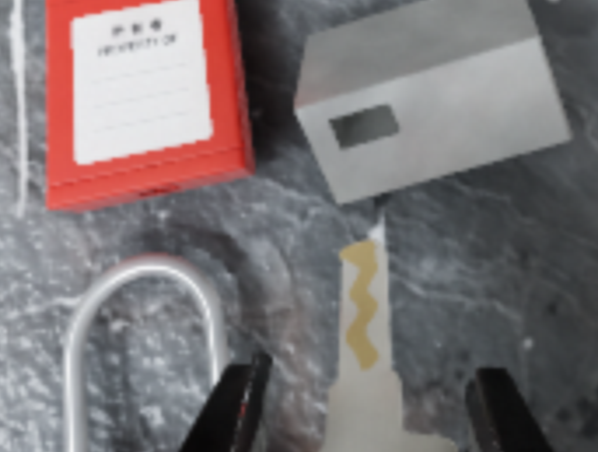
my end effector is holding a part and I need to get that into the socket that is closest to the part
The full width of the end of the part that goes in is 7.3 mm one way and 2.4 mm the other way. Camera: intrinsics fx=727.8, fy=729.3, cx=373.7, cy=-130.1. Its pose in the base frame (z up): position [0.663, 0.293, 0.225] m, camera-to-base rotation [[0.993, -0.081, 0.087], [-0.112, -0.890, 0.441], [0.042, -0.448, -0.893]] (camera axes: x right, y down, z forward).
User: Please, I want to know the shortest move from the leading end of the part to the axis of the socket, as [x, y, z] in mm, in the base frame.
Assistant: [0.1, 5.2, 5.1]
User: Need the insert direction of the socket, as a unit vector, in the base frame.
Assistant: [0.12, 0.69, -0.71]
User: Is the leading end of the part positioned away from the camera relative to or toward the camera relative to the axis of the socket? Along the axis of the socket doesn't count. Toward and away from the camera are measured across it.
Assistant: Away
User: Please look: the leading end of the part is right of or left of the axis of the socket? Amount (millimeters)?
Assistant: Right, 0.5 mm
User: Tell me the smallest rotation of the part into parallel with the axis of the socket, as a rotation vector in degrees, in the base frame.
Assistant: [0, -1, -1]
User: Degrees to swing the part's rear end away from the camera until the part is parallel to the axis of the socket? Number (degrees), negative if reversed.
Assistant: -0.3
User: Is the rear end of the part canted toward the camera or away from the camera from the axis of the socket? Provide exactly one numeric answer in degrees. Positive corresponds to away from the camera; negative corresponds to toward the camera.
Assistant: +0.3
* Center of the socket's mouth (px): (364,126)
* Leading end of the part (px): (363,245)
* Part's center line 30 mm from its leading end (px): (362,442)
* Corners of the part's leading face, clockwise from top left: (340,245), (381,234), (385,245), (345,256)
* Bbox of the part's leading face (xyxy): [340, 234, 385, 256]
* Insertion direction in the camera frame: [0.01, -0.31, 0.95]
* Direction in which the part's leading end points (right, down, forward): [-0.01, -0.32, 0.95]
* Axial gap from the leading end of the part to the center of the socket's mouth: 20.3 mm
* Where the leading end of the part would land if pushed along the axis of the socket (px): (366,159)
